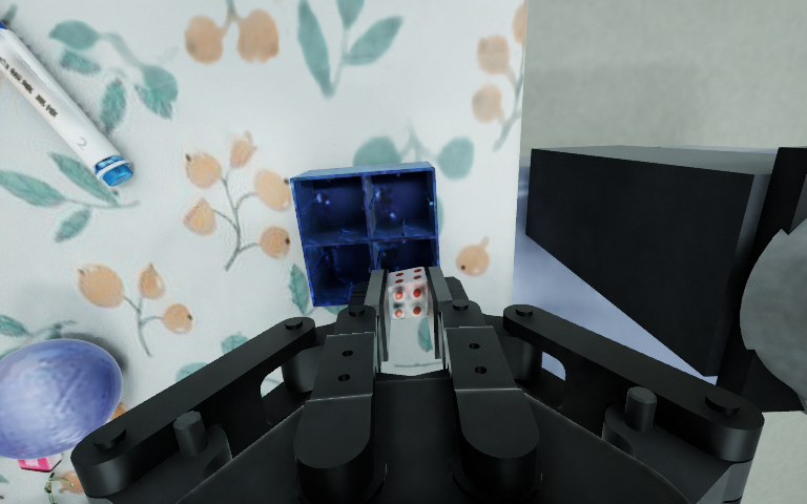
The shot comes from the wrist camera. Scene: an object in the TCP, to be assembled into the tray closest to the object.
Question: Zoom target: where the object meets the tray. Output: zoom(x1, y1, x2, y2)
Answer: zoom(350, 210, 480, 340)
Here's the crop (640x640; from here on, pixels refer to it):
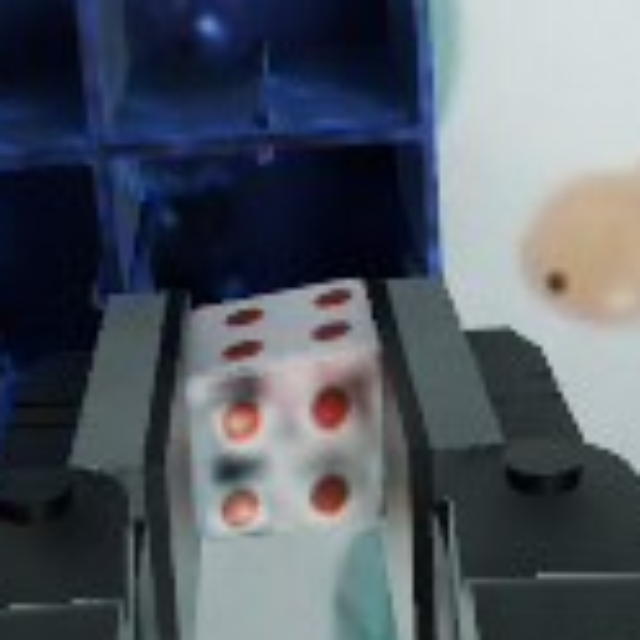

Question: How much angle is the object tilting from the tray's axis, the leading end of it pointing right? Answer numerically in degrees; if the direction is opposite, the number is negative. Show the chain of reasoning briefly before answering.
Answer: Leading end at (282, 367)
10 mm back along its center line: (285, 415)
If it were straight, that would be at (285, 414)
The difference has a component of 0.8 px right
At about 11.99 px/mm, that's 0.8 / 11.99 = 0.1 mm
Its back end leans asin(0.1 / 10) = 1° that way, so its leading end points left
=> -1

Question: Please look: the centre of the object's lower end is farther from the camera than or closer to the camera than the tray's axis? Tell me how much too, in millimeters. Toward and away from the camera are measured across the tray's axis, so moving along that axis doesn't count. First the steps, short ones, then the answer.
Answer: Leading end at (282, 367), tray at (275, 297)
Gap along the axis ≈ 11.9 mm
Pushed straight in, it lands at (279, 318)
Its miss has a component of 21.8 px farther from the camera
Scale that way ≈ 9.87 px/mm
Offset = 21.8 / 9.87 = 2.2 mm
=> farther, 2.2 mm

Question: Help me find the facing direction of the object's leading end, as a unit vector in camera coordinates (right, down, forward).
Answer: [-0.02, -0.32, 0.95]
